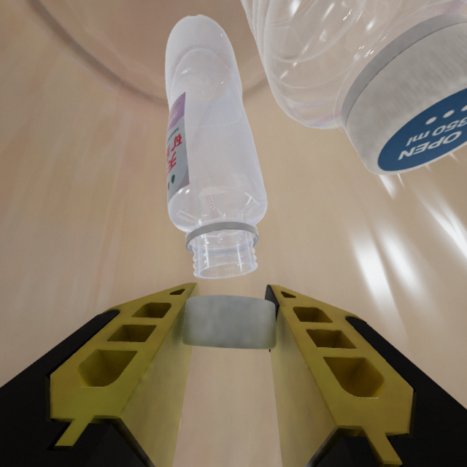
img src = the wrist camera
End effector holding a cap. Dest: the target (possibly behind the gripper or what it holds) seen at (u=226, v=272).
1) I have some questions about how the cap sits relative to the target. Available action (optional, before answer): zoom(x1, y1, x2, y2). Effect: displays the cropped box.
zoom(140, 230, 280, 370)
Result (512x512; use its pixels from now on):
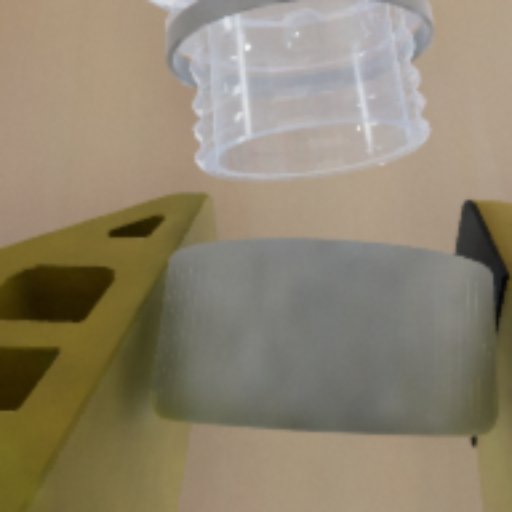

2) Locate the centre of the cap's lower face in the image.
[330, 270]

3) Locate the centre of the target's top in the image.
[315, 155]

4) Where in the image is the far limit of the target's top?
[318, 178]

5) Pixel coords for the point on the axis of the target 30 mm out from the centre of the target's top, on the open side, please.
[349, 437]

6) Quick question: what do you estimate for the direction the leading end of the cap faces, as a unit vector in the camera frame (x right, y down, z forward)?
[0.04, -0.87, 0.48]

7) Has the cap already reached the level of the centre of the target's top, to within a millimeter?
No

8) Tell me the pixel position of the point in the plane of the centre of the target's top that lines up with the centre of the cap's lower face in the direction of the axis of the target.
[316, 148]

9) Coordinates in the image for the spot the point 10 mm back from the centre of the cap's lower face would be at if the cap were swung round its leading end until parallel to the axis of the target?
[343, 372]

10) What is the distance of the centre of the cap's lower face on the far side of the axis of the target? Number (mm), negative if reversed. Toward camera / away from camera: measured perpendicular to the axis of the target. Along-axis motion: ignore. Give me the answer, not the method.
-4

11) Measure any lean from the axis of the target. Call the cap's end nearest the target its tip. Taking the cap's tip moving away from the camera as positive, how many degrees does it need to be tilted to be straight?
-5°

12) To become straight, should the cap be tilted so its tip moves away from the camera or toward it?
It should be tilted so its tip moves toward the camera.

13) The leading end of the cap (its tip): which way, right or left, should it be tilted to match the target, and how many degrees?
Left, 10°

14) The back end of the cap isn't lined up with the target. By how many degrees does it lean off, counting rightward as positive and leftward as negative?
-10°

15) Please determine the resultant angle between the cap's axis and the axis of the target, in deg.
11
